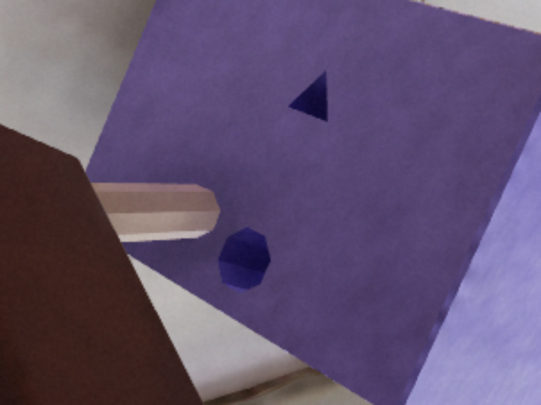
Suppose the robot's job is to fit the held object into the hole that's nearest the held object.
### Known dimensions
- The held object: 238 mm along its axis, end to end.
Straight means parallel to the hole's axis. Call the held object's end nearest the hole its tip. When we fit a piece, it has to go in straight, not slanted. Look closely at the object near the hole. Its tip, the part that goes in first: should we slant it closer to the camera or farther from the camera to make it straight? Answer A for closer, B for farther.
A

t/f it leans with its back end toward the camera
true

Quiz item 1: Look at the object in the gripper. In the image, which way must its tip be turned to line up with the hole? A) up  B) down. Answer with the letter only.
B

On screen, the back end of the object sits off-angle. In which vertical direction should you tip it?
Up
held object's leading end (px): (196, 210)
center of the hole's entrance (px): (243, 260)
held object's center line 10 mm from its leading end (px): (158, 211)
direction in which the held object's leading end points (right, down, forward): [0.53, 0.00, 0.85]
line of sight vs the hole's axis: 40 degrees
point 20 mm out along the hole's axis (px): (141, 231)
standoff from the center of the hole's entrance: 11.6 mm
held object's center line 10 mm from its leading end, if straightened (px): (142, 193)
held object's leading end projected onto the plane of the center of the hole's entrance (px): (252, 228)
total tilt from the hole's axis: 19 degrees
